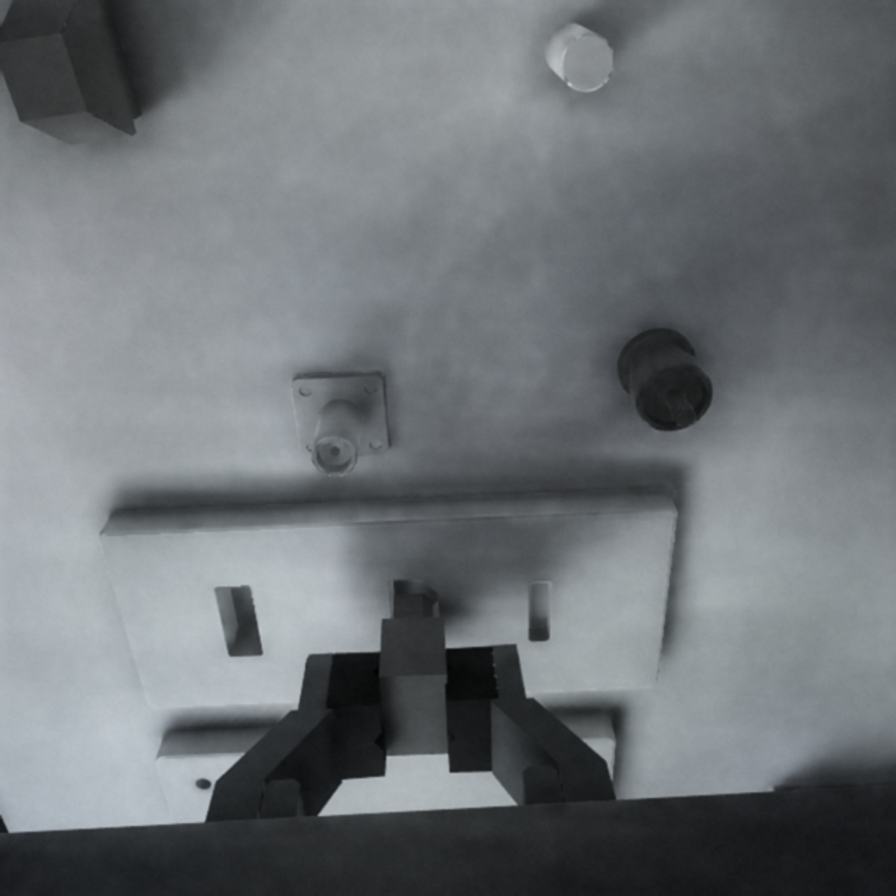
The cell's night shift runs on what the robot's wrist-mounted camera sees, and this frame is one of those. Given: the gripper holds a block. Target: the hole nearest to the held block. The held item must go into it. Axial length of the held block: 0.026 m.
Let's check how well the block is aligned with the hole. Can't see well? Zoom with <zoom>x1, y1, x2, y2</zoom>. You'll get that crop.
<zoom>290, 560, 530, 800</zoom>
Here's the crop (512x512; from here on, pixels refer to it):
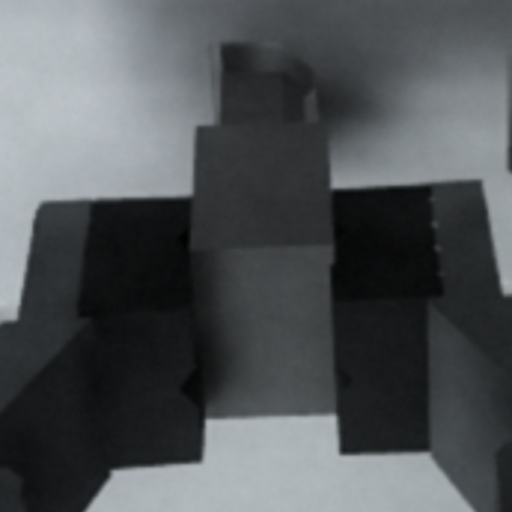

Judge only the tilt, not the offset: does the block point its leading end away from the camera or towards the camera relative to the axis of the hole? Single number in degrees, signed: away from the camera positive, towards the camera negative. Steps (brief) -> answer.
Leading end at (264, 136)
20 mm back along its center line: (265, 285)
If it were straight, that would be at (262, 285)
The difference has a component of 0.1 px towards the camera
At about 7.99 px/mm, that's 0.1 / 7.99 = 0.0 mm
Its tail end leans asin(0.0 / 20) = 0° that way
So: 0

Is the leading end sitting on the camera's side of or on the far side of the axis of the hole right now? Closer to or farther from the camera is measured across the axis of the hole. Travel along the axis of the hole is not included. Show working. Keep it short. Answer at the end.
Leading end at (264, 136), hole at (264, 117)
Gap along the axis ≈ 1.1 mm
Pushed straight in, it lands at (265, 128)
Its miss has a component of 11.7 px away from the camera
Scale that way ≈ 7.66 px/mm
Offset = 11.7 / 7.66 = 1.5 mm
So: Far side
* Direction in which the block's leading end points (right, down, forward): [-0.04, -0.50, 0.87]
